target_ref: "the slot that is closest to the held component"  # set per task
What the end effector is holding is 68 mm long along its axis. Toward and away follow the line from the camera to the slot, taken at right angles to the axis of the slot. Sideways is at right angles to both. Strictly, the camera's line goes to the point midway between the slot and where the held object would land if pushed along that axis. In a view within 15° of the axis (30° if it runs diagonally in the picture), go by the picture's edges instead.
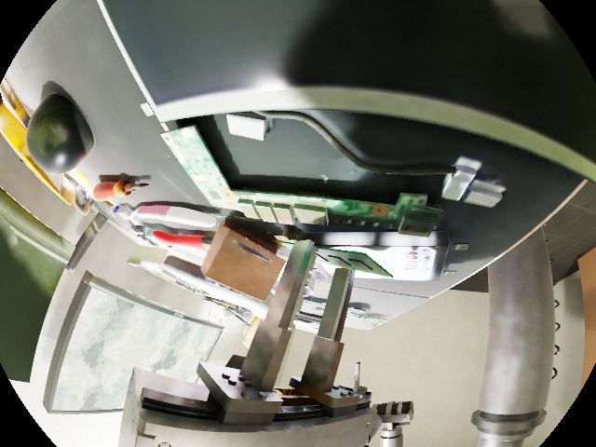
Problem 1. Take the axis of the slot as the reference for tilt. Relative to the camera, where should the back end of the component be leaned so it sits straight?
Toward the camera
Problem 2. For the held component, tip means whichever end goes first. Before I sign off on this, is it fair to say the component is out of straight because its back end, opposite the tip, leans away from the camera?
Yes
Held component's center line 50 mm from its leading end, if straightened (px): [347, 269]
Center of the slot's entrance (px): [253, 251]
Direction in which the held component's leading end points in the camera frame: [-0.60, -0.02, 0.80]
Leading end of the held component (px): [294, 251]
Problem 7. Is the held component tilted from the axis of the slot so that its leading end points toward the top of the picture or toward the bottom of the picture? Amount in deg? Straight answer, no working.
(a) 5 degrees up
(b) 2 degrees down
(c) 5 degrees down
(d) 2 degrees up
c
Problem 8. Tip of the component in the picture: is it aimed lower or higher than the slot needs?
lower
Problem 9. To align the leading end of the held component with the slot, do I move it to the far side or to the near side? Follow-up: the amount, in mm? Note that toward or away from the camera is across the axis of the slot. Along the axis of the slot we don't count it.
Near side, 16 mm
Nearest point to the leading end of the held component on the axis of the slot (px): [269, 260]
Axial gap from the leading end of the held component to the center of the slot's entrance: 27 mm
